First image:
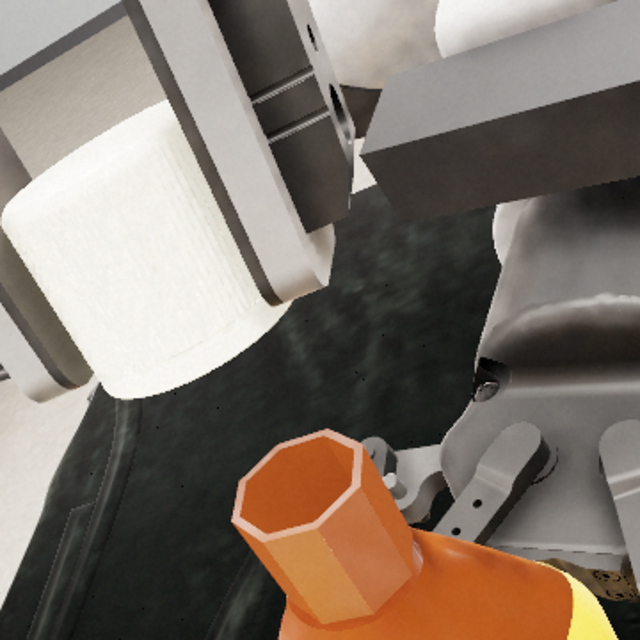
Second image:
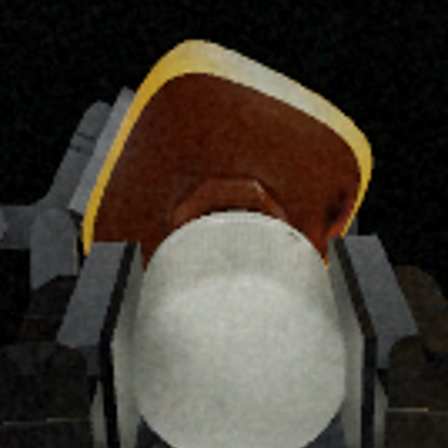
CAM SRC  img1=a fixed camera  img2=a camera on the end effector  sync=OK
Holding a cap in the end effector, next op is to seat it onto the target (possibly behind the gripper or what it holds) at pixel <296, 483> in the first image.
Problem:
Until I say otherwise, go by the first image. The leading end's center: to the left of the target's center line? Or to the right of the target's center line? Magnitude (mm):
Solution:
Left, 0.3 mm
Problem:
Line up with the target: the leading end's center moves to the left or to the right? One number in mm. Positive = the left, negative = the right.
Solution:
-0.3
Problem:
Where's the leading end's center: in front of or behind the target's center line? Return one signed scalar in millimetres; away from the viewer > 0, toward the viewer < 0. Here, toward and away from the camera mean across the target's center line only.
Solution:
-0.1
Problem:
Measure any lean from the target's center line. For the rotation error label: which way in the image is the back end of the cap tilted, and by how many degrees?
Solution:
Right, 4°
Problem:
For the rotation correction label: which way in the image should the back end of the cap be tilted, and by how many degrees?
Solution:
Left, 4°
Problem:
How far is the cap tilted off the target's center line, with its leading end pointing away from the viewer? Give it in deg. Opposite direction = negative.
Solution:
-7
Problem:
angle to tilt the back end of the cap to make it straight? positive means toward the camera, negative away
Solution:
+7°
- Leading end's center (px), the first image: [198, 333]
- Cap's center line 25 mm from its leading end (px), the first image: [99, 154]
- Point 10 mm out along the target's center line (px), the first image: [267, 437]
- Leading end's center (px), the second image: [236, 301]
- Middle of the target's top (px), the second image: [231, 257]
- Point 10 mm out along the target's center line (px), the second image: [232, 270]
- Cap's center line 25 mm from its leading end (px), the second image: [239, 376]
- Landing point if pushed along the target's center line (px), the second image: [232, 256]
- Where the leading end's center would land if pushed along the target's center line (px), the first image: [295, 484]
